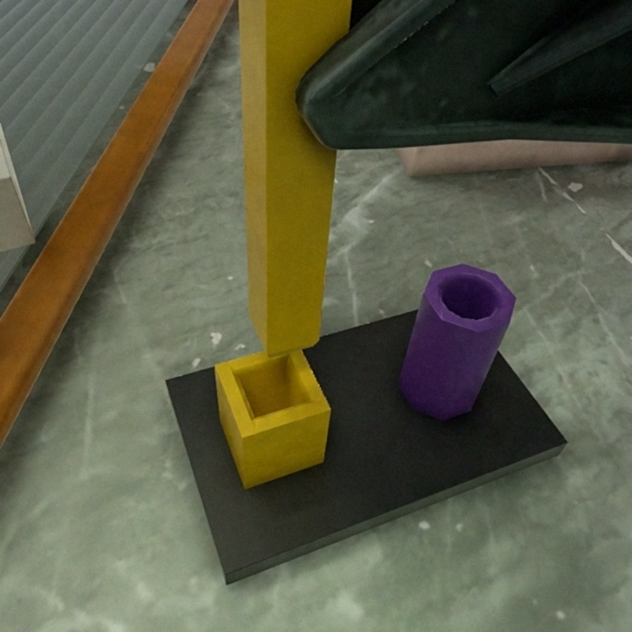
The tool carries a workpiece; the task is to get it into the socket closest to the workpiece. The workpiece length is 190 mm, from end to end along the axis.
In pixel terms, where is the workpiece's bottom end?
[283, 335]
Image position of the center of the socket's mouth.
[271, 386]
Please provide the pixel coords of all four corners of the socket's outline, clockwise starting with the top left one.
[233, 371], [288, 356], [310, 401], [252, 419]
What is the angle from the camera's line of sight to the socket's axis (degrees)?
35°
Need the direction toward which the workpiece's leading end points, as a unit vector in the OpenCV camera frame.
[-0.06, 0.67, 0.74]
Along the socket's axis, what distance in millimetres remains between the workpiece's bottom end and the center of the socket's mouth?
22.1 mm
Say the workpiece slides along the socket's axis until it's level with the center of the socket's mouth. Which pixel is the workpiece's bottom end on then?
[281, 385]
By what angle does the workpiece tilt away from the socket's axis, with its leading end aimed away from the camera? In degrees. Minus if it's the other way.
0
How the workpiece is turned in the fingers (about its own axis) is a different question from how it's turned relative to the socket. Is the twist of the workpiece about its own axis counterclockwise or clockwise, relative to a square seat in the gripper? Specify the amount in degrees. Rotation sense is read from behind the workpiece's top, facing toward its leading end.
Counterclockwise, 1°
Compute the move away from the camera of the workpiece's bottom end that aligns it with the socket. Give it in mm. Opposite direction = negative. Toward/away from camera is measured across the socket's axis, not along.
-0.4
